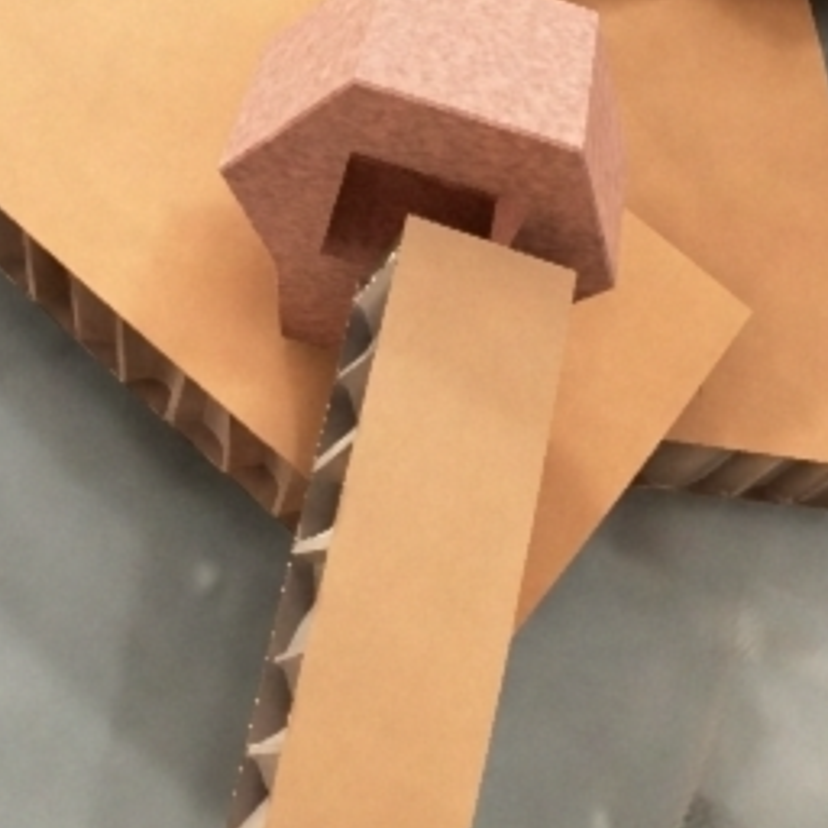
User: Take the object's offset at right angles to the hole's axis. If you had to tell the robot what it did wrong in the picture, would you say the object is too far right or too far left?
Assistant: I'd say it's too far right.
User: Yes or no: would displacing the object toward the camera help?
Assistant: Yes
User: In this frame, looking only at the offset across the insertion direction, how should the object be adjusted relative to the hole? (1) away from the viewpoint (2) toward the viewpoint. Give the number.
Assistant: 2
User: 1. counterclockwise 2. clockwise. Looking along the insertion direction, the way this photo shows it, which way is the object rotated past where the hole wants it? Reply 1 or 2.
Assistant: 2
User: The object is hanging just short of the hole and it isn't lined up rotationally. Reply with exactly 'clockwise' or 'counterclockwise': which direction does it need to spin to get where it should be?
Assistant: counterclockwise
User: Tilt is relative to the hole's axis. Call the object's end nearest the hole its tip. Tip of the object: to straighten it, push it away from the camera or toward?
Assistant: Away
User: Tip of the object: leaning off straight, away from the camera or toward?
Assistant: Toward
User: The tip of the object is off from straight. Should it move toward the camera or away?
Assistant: away
